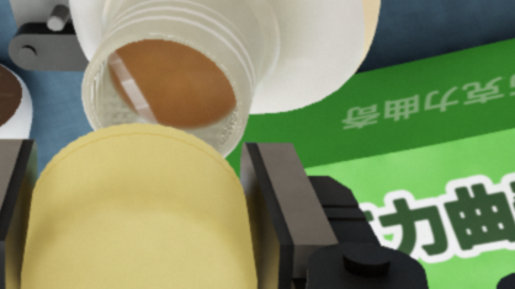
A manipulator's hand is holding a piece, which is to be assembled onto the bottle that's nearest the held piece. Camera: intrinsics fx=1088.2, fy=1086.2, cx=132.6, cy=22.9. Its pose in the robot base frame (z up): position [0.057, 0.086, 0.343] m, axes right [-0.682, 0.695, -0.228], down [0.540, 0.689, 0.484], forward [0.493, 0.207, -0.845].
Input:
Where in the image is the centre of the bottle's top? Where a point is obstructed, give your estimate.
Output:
(163, 104)
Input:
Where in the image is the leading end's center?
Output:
(138, 215)
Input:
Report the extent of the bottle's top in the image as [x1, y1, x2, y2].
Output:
[81, 31, 248, 173]
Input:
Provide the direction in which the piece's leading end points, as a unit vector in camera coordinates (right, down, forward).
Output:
[0.00, -0.42, 0.91]
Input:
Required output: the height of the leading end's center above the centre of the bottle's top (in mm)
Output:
17.4 mm
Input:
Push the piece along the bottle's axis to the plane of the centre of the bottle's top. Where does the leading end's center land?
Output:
(163, 144)
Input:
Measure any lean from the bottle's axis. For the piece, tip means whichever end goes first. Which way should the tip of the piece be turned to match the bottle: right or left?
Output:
Right
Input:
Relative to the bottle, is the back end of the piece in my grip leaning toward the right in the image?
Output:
Yes
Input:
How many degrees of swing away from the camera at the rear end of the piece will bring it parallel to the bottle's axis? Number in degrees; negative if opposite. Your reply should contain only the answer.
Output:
8.2
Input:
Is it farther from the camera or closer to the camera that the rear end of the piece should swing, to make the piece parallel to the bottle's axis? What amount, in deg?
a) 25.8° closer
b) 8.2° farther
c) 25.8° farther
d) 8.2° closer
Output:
b
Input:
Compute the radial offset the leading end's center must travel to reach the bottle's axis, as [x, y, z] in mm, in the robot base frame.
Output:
[-5.2, -5.3, 0.0]
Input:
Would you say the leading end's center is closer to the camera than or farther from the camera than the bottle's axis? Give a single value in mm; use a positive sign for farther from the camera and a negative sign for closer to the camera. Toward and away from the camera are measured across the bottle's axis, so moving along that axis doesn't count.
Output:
7.2
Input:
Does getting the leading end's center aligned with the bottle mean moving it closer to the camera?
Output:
Yes
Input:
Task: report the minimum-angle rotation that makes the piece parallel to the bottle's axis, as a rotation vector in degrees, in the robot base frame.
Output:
[6, 13, 0]
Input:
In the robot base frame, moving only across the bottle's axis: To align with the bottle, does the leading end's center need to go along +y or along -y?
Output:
-y
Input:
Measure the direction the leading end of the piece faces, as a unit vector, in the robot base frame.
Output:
[0.22, -0.10, -0.97]
